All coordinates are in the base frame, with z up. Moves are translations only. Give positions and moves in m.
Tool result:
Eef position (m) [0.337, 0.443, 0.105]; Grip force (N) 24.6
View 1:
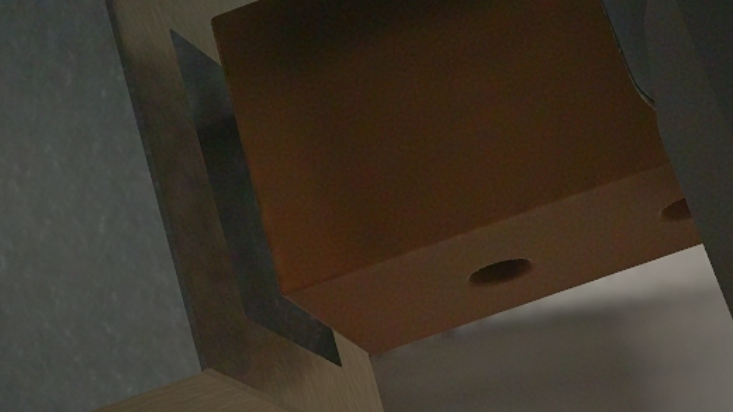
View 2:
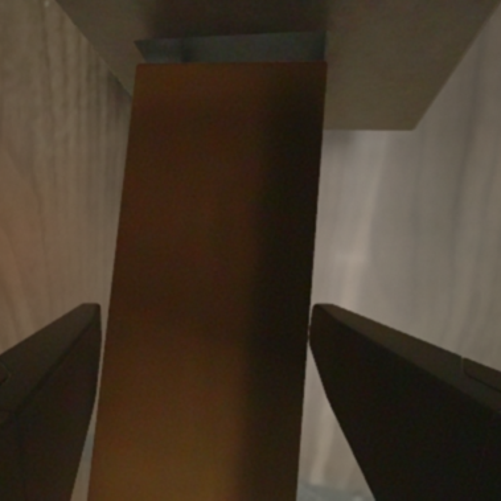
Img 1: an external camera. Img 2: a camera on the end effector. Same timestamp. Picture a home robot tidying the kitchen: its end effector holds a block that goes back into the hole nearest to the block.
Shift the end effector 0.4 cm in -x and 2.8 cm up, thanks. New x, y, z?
[0.333, 0.443, 0.133]
